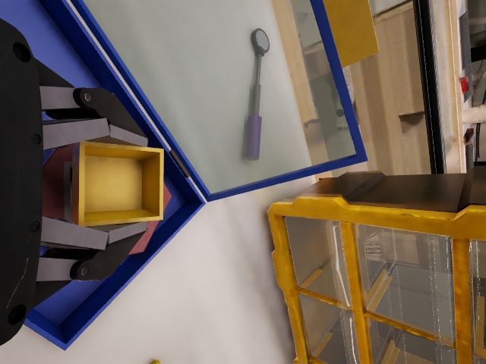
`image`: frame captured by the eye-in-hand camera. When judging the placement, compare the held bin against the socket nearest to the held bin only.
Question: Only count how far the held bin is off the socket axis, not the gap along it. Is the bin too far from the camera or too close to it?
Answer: Too close to the camera, by 5.3 mm.

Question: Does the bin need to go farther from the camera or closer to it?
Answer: Farther from the camera, by 5.3 mm.

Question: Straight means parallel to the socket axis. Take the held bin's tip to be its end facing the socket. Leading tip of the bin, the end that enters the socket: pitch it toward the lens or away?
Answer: Toward the lens

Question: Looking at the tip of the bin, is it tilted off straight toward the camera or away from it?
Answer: Away

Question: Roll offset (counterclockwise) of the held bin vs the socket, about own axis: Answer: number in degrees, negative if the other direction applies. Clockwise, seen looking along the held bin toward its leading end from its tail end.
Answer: -1

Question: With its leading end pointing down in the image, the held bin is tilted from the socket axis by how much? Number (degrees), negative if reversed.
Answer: 0

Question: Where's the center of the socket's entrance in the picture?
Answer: [108, 199]

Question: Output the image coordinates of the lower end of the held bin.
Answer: [113, 184]

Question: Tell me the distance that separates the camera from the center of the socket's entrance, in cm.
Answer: 21.2 cm

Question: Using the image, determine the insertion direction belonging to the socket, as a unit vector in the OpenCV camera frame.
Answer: [-0.70, 0.01, 0.71]

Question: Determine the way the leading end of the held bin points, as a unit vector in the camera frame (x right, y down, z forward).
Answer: [-0.65, 0.01, 0.76]

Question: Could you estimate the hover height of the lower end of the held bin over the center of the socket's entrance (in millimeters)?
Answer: 25.0 mm

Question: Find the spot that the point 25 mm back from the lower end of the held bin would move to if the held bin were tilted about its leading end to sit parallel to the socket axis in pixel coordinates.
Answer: [127, 183]

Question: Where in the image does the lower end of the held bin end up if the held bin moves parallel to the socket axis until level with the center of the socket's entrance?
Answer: [102, 184]
